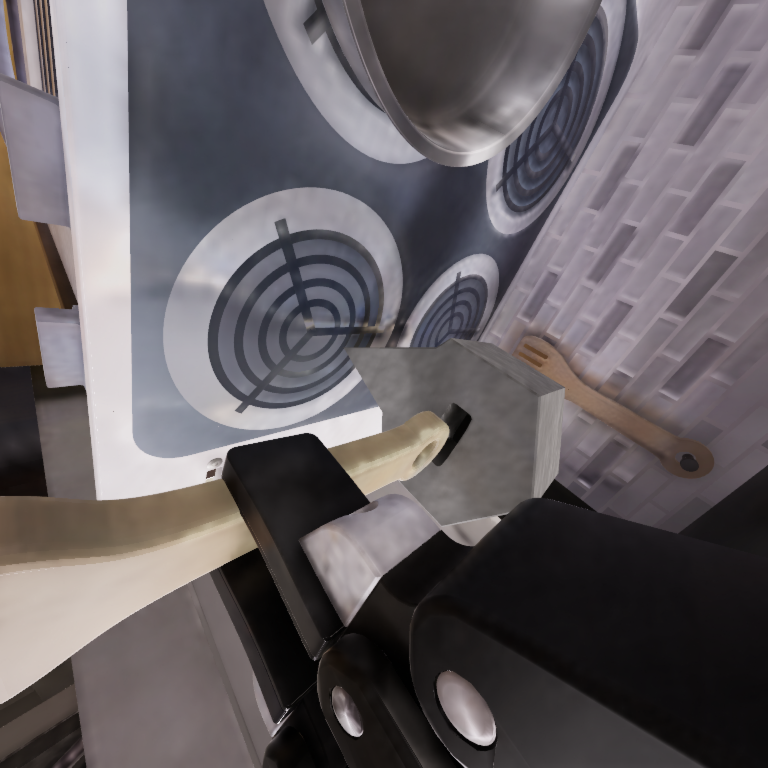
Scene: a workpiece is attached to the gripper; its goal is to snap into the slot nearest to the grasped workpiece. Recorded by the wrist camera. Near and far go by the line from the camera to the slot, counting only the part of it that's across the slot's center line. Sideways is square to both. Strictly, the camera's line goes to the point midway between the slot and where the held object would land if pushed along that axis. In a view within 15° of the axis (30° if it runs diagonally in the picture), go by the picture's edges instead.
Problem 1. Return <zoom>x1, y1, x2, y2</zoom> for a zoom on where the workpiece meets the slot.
<zoom>330, 360, 500, 530</zoom>
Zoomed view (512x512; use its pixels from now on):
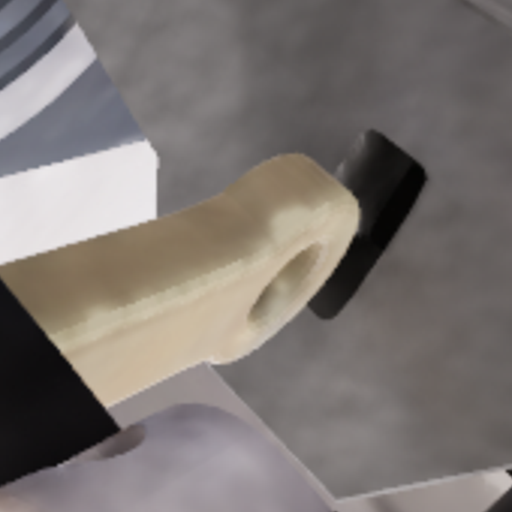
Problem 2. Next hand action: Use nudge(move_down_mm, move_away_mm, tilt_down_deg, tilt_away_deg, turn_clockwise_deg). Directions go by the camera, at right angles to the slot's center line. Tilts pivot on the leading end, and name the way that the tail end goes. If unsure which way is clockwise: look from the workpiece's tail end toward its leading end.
nudge(0.3, -2.3, 1, -1, -1)
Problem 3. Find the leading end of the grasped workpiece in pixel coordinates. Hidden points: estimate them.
(315, 237)
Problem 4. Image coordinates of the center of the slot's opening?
(348, 227)
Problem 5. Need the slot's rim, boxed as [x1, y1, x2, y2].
[272, 121, 435, 329]
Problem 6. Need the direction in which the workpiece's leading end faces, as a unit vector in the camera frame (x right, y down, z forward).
[0.65, -0.05, 0.76]
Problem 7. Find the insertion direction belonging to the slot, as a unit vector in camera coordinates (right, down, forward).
[0.63, -0.05, 0.77]
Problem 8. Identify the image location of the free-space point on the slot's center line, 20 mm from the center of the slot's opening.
(271, 256)
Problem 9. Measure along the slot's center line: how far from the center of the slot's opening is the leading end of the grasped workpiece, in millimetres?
5 mm
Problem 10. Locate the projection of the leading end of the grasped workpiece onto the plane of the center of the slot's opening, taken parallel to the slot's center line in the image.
(334, 230)
